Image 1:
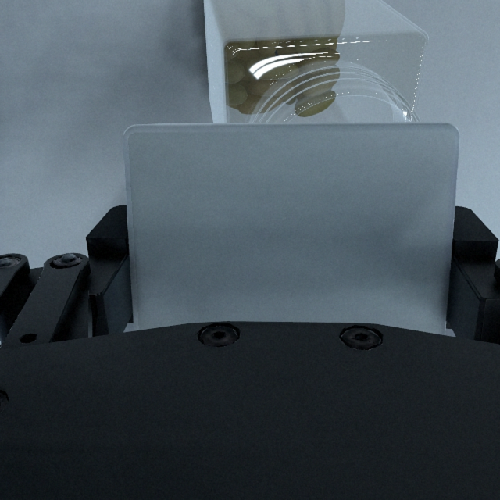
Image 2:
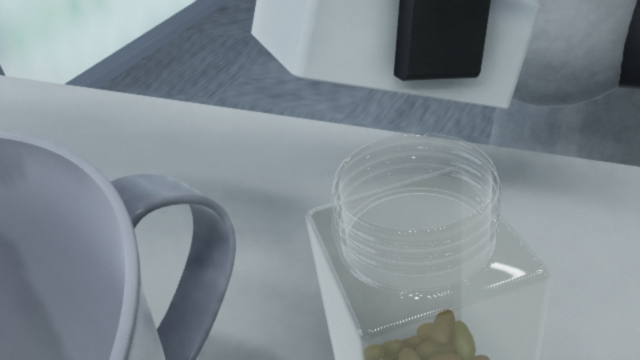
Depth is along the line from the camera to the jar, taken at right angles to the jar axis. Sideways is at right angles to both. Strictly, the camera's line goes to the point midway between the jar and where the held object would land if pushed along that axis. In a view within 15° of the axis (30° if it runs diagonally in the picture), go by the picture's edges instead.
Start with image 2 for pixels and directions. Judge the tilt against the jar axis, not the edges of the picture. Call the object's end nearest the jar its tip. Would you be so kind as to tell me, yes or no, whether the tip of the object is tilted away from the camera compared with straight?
No

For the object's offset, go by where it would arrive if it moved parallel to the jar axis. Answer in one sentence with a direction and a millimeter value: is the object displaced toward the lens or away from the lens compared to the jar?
It is displaced 16.6 mm away from the lens.

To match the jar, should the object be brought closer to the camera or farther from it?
Closer

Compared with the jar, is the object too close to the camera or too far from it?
Too far

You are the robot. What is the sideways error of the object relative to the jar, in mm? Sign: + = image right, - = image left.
-10.0 mm

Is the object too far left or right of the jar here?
left

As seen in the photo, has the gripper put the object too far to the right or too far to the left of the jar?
It has put it too far to the left.

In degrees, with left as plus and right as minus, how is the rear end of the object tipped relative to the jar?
-18.3°
